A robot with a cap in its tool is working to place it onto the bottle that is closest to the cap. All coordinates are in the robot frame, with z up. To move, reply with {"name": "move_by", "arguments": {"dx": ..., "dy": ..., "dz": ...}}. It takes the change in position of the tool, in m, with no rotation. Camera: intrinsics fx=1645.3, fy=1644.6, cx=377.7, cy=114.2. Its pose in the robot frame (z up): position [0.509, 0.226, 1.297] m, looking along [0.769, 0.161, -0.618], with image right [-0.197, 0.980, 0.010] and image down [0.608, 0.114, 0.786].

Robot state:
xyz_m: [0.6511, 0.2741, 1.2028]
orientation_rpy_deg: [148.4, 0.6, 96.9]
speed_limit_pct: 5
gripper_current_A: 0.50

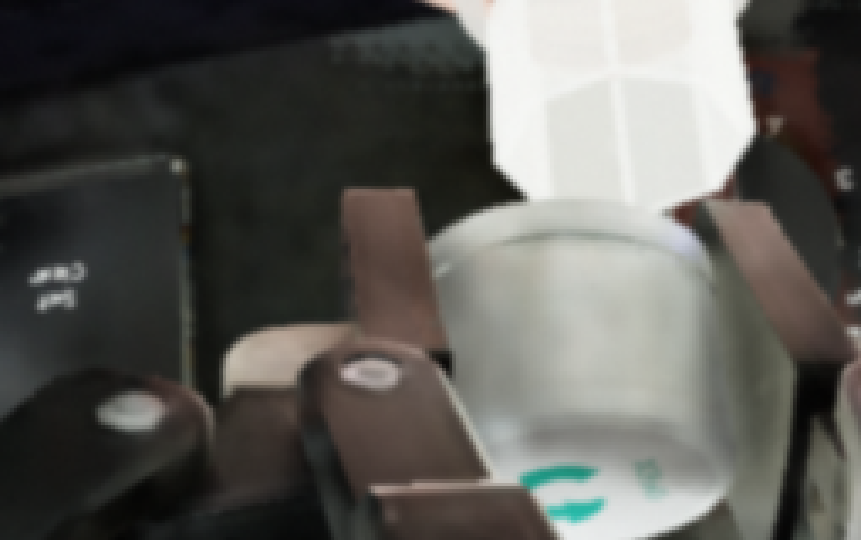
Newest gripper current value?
0.50 A
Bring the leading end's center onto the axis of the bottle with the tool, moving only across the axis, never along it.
{"name": "move_by", "arguments": {"dx": -0.0115, "dy": 0.0043, "dz": 0.0000}}
